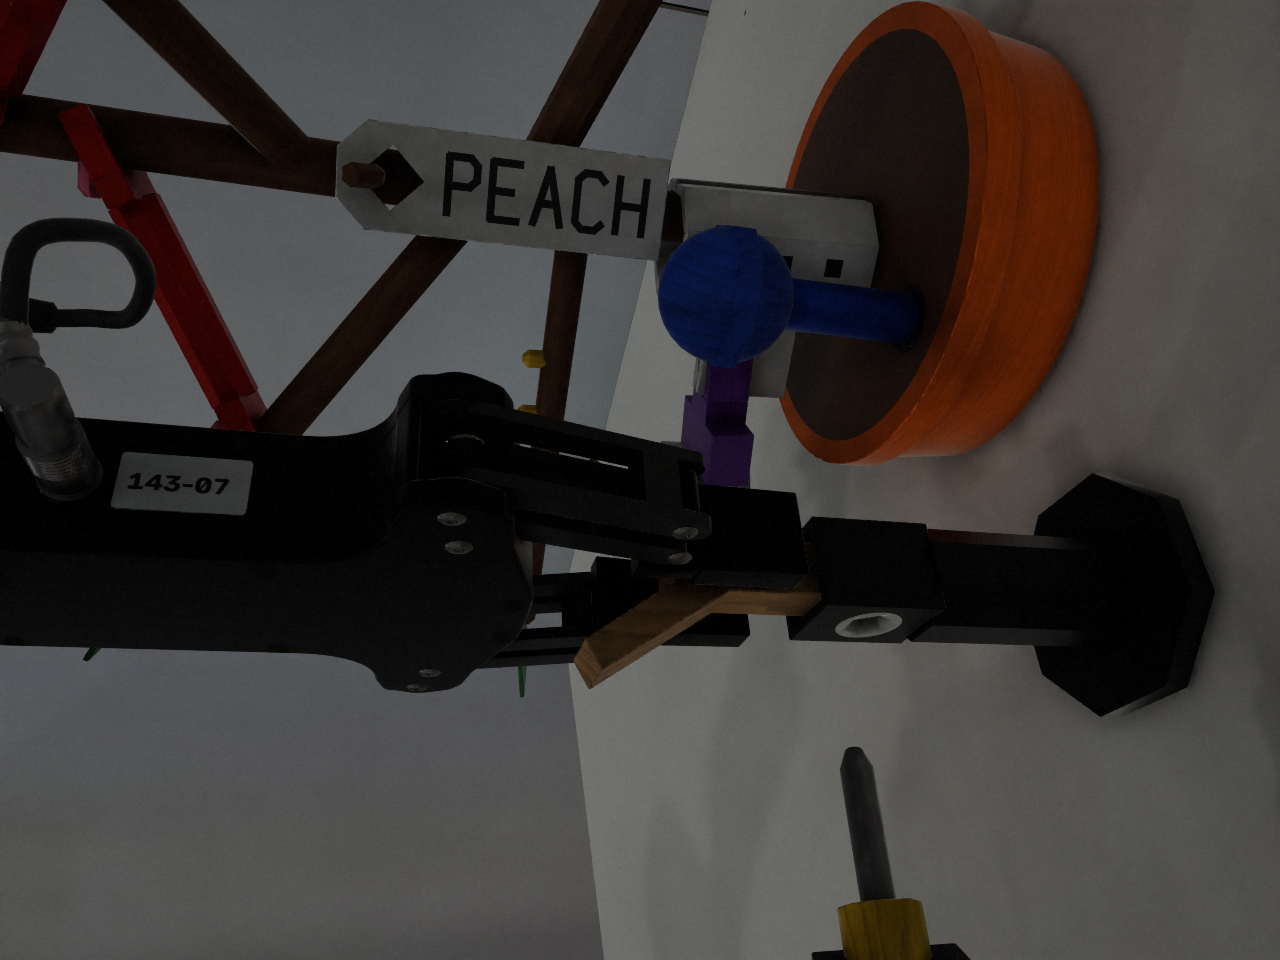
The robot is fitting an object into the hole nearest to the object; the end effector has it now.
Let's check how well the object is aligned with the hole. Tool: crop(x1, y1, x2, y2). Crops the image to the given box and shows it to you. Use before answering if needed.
crop(570, 500, 1030, 960)
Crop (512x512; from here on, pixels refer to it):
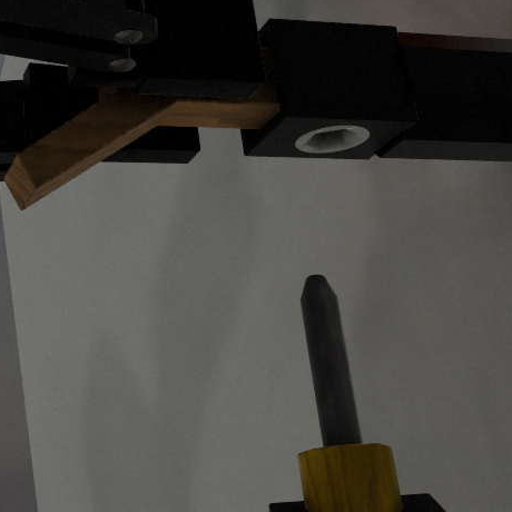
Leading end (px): (315, 276)
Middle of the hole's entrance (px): (332, 139)
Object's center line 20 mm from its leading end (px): (335, 396)
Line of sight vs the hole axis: 70.2°
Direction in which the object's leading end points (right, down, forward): [-0.06, -0.86, 0.50]
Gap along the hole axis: 26.0 mm
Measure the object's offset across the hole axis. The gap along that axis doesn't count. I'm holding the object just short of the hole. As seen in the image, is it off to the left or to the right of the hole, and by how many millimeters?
To the left, 7.5 mm
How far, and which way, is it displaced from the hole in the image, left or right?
7.5 mm left
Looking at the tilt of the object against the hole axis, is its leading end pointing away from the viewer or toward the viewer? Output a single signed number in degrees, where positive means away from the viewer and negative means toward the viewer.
0.5
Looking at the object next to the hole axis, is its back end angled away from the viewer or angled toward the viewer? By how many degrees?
0.5° toward
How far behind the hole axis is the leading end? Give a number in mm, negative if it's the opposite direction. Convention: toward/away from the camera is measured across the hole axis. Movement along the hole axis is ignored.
-4.7
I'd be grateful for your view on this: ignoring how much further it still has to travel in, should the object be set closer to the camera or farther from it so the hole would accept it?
farther
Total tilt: 0.8°
